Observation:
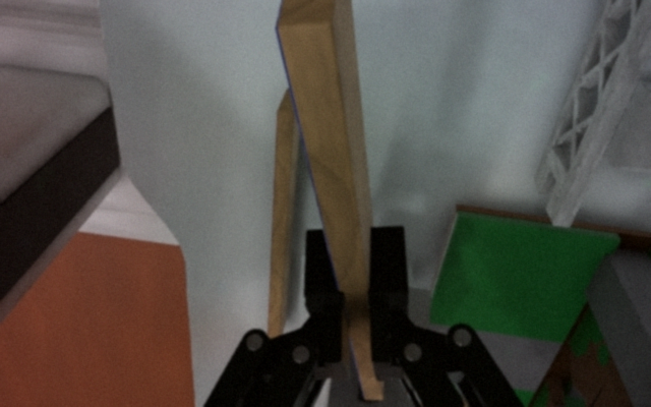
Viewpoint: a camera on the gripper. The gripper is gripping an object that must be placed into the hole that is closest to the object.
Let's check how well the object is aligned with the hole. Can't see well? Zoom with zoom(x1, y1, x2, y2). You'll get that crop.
zoom(310, 187, 530, 407)
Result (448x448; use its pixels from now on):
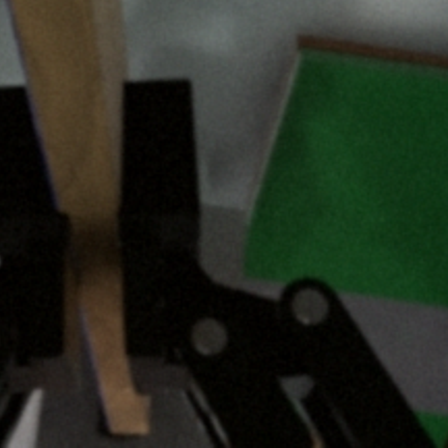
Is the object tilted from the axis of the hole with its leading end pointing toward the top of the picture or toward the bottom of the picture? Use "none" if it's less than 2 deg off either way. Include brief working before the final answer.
Leading end at [130, 364]
50 mm back along its center line: [111, 242]
If it were straight, that would be at [173, 333]
The difference has a component of 93.4 px toward the top of the picture
At about 7.49 px/mm, that's 93.4 / 7.49 = 12.5 mm
Its tail end leans asin(12.5 / 50) = 14° that way, so its leading end points toward the bottom of the picture
=> Down
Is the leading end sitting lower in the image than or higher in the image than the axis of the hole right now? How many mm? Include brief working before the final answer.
Leading end at [130, 364], hole at [124, 367]
Gap along the axis ≈ 10.2 mm
Pushed straight in, it lands at [124, 368]
Its miss has a component of 0.7 px toward the bottom of the picture
Scale that way ≈ 5.62 px/mm
Offset = 0.7 / 5.62 = 0.1 mm
=> Lower, 0.1 mm
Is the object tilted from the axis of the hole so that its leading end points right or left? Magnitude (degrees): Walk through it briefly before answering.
Leading end at [130, 364]
50 mm back along its center line: [111, 242]
If it were straight, that would be at [173, 333]
The difference has a component of 55.9 px left
At about 7.33 px/mm, that's 55.9 / 7.33 = 7.6 mm
Its tail end leans asin(7.6 / 50) = 9° that way, so its leading end points right
=> Right, 9 deg
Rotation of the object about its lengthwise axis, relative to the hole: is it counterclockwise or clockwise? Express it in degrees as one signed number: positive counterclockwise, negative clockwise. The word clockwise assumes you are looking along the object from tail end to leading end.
5
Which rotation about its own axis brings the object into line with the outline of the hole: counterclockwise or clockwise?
Clockwise
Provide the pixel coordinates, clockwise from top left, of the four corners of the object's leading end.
[113, 299], [151, 300], [149, 434], [108, 433]
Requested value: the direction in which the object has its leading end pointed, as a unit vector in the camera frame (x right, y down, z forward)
[0.13, 0.59, 0.80]
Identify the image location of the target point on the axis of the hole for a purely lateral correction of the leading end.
[131, 363]
